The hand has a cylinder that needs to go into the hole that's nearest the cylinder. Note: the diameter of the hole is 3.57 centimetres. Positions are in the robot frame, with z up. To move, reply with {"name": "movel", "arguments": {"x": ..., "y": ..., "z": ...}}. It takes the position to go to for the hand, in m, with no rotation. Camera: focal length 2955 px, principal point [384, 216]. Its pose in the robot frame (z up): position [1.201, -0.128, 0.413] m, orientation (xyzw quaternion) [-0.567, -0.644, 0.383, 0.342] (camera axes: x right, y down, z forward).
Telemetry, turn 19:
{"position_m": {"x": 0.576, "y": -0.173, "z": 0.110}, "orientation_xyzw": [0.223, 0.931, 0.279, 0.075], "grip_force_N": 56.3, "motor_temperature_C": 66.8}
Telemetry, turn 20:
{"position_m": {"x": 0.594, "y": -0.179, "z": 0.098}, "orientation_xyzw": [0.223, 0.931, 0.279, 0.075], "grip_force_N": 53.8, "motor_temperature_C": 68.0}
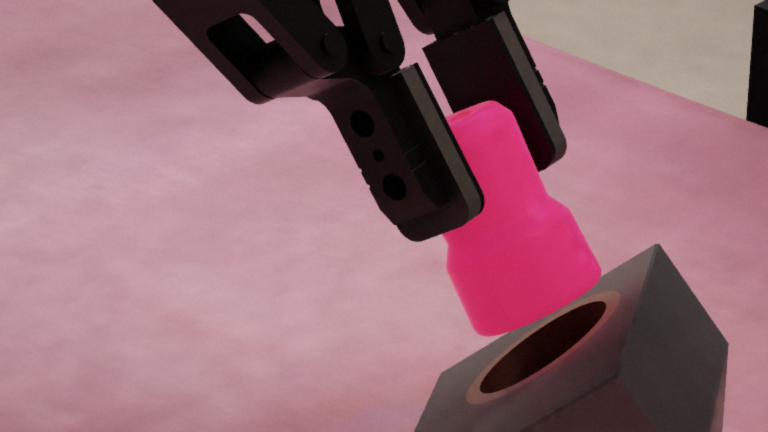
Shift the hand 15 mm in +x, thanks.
{"name": "movel", "arguments": {"x": 0.609, "y": -0.179, "z": 0.098}}
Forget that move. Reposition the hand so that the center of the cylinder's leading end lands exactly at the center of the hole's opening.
{"name": "movel", "arguments": {"x": 0.596, "y": -0.178, "z": 0.089}}
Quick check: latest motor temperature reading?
68.0 C
